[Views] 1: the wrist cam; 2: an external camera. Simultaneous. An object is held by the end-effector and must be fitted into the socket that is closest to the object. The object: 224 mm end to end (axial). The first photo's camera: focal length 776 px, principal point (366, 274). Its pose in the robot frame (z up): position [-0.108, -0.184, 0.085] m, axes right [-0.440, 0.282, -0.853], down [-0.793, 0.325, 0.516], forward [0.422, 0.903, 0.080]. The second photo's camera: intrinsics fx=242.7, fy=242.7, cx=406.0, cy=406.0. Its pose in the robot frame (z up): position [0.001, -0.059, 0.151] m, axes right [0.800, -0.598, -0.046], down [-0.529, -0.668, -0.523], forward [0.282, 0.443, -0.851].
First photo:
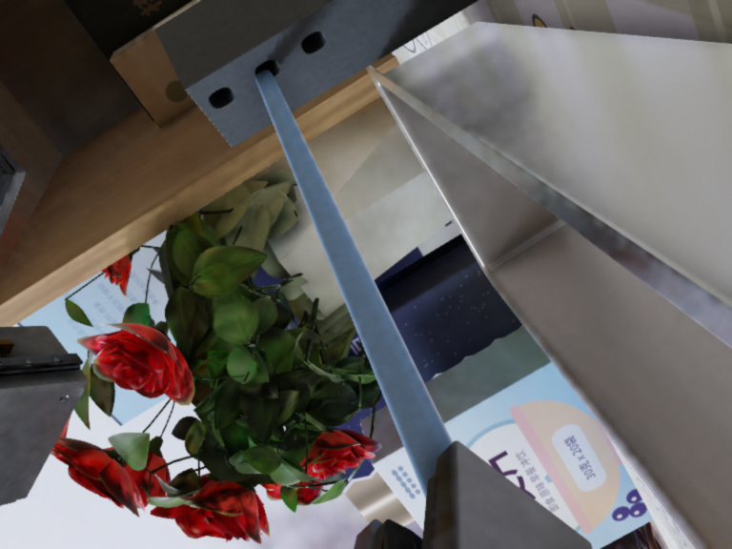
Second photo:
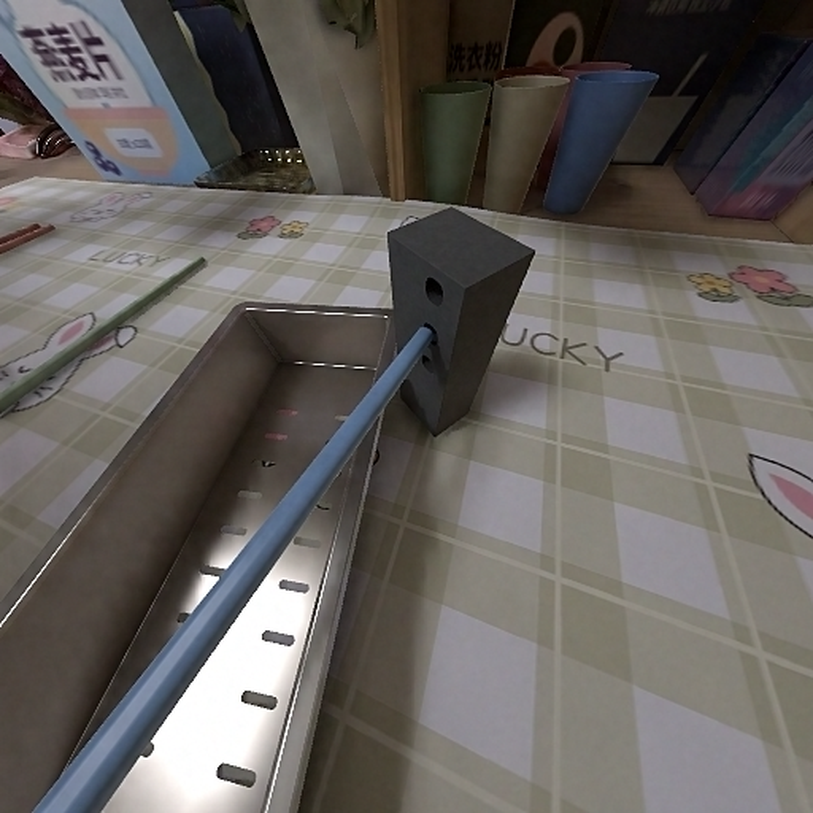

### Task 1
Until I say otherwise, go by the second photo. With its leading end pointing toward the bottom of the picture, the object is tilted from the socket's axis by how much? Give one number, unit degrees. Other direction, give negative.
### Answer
-17
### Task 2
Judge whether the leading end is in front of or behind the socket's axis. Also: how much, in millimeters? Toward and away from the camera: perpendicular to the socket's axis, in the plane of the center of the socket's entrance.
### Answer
In front, 1.5 mm
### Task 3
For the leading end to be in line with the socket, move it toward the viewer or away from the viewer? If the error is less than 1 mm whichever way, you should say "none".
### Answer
Away
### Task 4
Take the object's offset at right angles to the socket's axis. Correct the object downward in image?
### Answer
Yes
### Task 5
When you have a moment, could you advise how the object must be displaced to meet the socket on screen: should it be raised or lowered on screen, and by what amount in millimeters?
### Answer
Lowered, 1.0 mm
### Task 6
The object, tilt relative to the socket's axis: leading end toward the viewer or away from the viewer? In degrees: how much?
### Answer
Away, 16°
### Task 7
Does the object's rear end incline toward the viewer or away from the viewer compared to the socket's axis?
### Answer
Toward
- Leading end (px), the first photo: (264, 77)
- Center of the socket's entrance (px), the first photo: (267, 70)
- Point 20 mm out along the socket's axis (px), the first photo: (296, 121)
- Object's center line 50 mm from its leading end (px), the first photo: (303, 166)
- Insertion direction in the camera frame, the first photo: [-0.44, -0.79, 0.42]
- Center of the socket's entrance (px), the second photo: (430, 334)
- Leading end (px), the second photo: (427, 332)
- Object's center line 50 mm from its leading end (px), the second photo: (324, 469)
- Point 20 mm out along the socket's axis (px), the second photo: (379, 364)
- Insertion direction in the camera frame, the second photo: [0.80, -0.53, 0.28]
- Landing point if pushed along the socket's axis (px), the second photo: (431, 330)
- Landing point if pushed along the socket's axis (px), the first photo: (261, 73)
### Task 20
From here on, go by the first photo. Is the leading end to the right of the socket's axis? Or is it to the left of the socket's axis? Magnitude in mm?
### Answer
Left, 1.8 mm
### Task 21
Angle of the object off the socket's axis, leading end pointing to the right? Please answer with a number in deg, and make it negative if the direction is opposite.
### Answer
2
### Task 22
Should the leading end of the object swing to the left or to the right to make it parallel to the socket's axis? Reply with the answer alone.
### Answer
Left
